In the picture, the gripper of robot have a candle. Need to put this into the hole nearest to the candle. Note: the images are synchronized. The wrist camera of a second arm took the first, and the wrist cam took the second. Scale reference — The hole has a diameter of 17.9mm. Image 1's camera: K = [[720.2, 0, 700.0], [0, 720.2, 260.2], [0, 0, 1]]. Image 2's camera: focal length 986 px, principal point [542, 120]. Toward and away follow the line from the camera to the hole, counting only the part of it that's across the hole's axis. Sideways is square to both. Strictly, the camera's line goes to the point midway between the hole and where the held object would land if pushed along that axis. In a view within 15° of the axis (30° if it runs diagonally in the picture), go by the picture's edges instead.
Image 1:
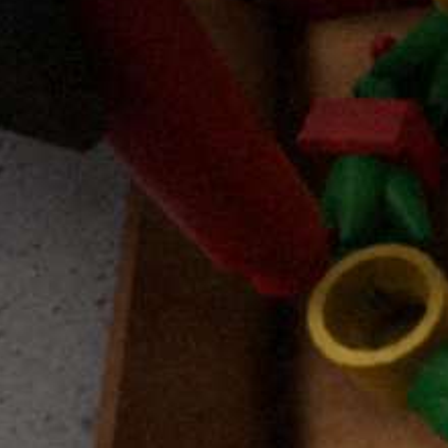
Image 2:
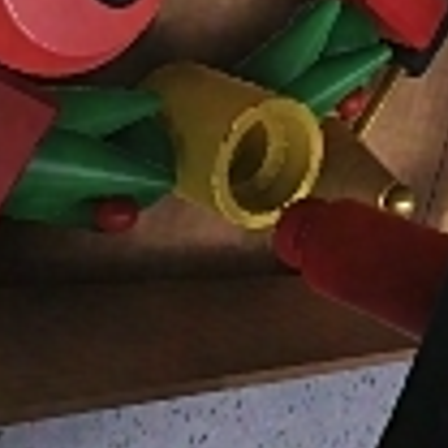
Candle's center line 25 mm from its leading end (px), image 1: [214, 165]
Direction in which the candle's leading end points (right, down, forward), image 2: [-0.77, -0.20, 0.60]
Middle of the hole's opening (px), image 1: [376, 301]
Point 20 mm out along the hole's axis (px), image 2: [352, 198]
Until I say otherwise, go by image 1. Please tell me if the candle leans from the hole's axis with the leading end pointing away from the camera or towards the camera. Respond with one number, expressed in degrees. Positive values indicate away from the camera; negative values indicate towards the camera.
-3
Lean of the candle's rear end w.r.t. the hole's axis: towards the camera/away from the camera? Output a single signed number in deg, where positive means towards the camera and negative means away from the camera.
-3
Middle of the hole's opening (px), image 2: [271, 163]
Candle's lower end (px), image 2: [300, 229]
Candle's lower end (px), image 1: [295, 269]
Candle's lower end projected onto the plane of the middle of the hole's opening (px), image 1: [330, 302]
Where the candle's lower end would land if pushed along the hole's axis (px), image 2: [250, 206]
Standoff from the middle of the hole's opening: 12.6 mm
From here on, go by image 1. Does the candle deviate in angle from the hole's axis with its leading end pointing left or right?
Left
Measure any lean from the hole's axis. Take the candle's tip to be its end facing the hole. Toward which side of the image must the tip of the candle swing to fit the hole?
Right
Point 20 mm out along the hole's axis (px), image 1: [325, 246]
